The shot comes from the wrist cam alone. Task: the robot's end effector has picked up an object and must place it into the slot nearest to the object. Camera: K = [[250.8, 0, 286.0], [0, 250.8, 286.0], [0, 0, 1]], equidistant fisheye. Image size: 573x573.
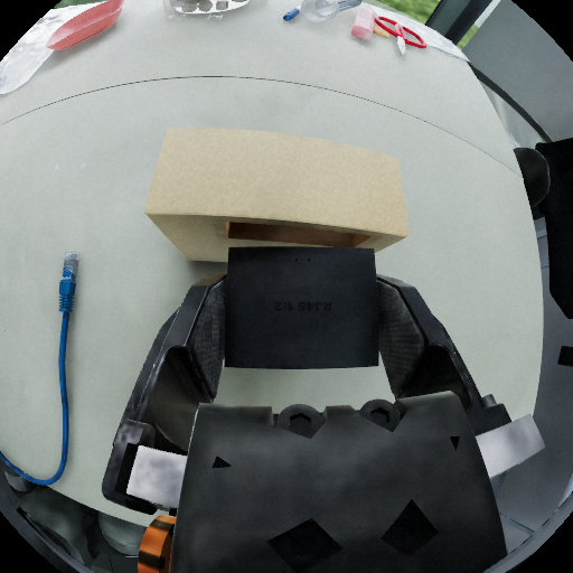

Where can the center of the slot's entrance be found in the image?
(297, 236)
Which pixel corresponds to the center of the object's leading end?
(301, 254)
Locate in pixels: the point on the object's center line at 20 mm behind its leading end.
(301, 303)
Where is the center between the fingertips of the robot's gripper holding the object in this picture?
(300, 276)
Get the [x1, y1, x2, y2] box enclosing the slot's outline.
[225, 221, 372, 248]
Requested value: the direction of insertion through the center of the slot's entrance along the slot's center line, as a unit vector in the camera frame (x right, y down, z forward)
[0.03, -0.99, 0.13]
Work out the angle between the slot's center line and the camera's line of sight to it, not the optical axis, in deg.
71
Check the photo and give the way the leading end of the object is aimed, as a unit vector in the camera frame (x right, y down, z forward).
[0.01, -0.98, 0.19]
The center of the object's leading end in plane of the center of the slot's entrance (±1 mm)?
no
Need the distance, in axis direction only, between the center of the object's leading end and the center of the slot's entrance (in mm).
6.8
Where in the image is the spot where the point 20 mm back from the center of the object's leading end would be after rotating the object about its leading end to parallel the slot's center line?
(300, 303)
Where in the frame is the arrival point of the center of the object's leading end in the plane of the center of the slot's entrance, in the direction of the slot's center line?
(301, 238)
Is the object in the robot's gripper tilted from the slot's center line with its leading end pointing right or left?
left
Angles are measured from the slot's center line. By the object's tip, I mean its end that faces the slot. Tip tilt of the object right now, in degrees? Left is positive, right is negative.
+2°
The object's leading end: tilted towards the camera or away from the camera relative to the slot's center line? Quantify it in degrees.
3 degrees away
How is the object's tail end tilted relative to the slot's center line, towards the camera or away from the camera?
towards
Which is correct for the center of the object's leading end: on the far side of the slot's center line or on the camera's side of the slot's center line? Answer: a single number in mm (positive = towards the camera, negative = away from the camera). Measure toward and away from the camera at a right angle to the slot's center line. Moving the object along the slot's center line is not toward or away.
-2.6
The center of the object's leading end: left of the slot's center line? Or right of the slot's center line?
right
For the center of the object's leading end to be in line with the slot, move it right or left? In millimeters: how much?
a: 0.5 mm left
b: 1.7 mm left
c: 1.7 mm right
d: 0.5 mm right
b
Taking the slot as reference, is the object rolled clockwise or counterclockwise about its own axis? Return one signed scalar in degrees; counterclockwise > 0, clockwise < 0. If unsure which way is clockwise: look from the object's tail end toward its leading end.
10
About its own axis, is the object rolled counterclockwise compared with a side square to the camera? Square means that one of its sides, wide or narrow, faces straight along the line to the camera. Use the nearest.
no
